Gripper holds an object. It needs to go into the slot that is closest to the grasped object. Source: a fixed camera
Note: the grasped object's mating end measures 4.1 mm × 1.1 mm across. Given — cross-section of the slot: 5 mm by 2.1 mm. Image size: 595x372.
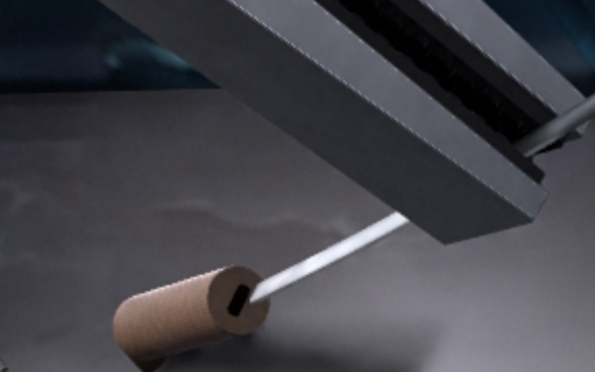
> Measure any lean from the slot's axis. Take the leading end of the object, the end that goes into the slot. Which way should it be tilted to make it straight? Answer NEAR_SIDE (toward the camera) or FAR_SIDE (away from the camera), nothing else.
NEAR_SIDE
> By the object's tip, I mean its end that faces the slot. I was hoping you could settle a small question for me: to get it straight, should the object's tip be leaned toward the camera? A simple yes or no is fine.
Yes
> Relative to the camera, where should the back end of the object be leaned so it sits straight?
Away from the camera
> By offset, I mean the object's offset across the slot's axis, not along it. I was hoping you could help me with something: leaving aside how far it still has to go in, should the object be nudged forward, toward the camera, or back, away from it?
forward
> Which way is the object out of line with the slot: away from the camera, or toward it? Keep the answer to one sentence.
It is out of line away from the camera.
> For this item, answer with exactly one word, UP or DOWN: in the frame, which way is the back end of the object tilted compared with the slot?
UP
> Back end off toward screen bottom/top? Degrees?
Toward screen top, 5°
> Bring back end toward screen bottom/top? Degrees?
Toward screen bottom, 5°
